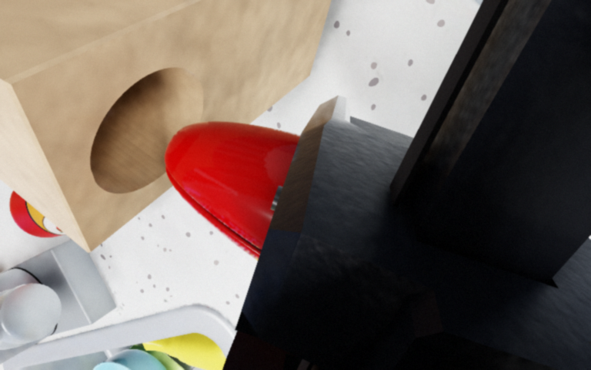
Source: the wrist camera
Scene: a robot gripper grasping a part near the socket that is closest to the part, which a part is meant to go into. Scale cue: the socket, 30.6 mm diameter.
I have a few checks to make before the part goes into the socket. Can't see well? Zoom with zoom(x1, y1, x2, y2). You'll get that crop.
zoom(0, 0, 290, 290)
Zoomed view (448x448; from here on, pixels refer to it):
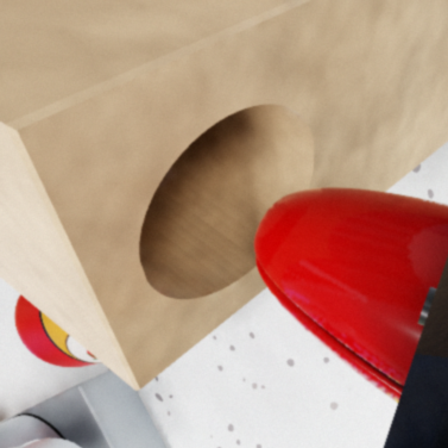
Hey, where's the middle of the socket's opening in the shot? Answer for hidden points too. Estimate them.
(238, 206)
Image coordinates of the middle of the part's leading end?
(267, 226)
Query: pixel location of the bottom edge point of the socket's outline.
(168, 297)
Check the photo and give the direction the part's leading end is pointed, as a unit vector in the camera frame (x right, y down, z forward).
[-0.90, -0.42, 0.10]
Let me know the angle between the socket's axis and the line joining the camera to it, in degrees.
57.6 degrees
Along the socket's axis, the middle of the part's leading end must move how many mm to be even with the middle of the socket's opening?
5.5 mm
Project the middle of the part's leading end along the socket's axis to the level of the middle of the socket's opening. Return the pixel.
(237, 205)
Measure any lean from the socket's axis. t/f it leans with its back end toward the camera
false
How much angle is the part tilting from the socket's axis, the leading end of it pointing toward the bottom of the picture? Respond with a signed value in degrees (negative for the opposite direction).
+9.8
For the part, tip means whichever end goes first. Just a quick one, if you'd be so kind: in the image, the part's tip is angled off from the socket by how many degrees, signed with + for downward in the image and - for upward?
+9.8°
